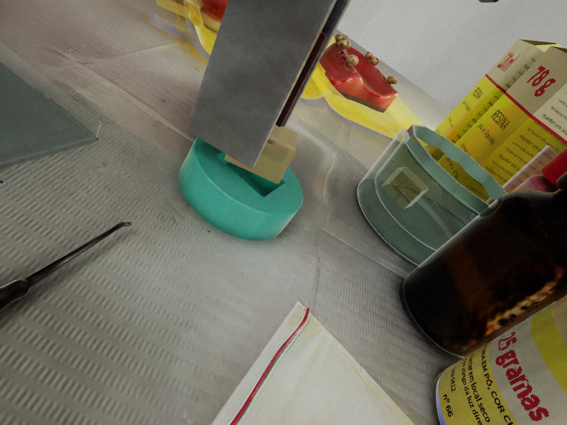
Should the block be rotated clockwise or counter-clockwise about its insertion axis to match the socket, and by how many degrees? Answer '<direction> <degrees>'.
clockwise 23.4

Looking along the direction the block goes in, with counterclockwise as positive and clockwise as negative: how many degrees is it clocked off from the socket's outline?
23.4°

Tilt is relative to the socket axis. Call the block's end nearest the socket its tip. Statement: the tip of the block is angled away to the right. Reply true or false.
true

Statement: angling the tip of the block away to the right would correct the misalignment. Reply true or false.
false

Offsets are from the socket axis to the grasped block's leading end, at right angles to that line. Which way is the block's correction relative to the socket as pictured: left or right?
Right

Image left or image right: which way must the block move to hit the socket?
Image right
